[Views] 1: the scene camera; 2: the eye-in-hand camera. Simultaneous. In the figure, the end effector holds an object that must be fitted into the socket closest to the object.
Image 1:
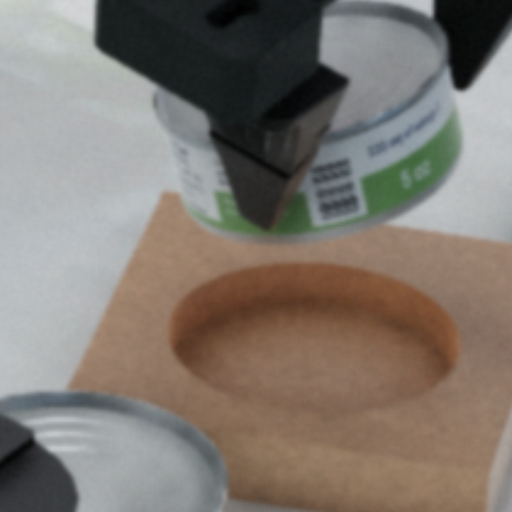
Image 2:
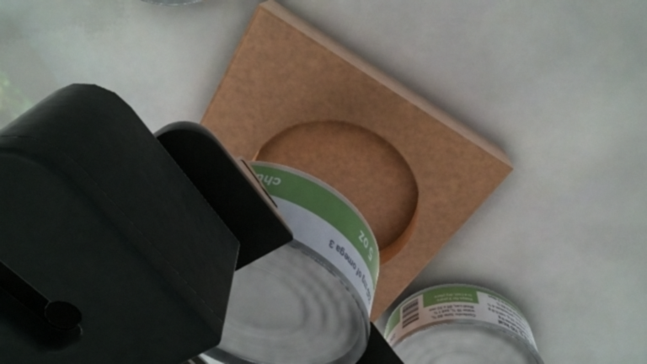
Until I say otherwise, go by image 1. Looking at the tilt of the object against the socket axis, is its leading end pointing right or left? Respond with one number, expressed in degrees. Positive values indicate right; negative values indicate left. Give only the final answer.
+14.8
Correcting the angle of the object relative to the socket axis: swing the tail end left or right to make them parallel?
right
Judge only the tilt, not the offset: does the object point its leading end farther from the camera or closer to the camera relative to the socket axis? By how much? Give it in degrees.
closer, 0.4°
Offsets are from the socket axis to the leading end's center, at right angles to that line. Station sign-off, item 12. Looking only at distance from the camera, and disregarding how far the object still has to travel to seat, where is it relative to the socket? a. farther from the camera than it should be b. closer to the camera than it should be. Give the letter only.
a
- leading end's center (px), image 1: (324, 177)
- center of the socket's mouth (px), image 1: (314, 336)
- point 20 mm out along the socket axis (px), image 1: (318, 276)
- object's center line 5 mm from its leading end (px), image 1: (321, 162)
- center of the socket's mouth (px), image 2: (329, 203)
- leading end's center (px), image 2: (277, 240)
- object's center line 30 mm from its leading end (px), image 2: (251, 300)
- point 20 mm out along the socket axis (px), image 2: (323, 224)
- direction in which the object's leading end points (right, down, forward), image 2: [0.24, -0.62, 0.74]
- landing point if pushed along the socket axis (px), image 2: (299, 190)
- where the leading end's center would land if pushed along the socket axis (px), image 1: (316, 308)
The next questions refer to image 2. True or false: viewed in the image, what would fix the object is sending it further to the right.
True
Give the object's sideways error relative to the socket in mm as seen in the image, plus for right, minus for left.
-16.0 mm
